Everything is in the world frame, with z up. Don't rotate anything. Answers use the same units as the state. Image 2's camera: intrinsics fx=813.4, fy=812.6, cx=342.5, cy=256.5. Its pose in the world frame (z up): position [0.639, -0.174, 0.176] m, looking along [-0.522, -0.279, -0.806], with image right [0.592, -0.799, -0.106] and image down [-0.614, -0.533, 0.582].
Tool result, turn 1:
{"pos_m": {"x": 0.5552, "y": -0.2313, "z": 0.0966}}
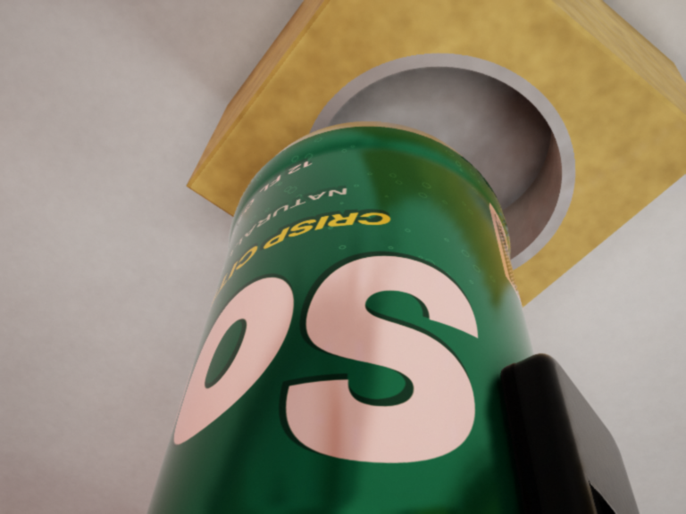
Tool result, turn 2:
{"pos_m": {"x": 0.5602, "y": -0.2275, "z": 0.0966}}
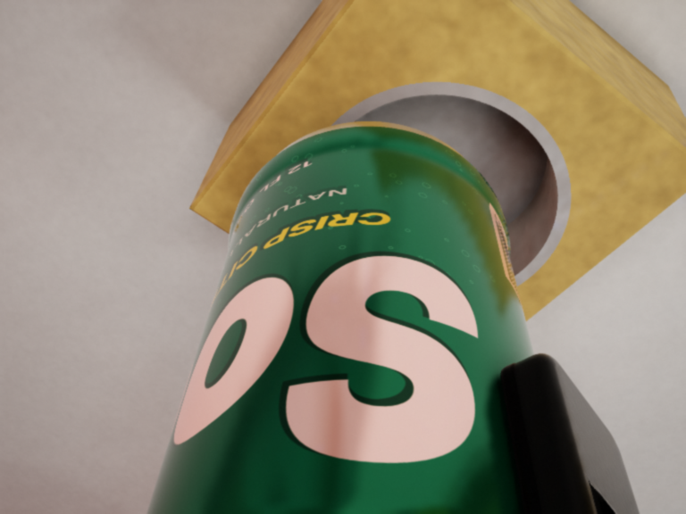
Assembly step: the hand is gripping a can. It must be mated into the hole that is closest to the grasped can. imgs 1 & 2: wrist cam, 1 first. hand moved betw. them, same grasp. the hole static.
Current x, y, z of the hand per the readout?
{"x": 0.5602, "y": -0.2275, "z": 0.0966}
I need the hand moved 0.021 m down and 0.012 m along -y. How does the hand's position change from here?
{"x": 0.0000, "y": -0.0120, "z": -0.0210}
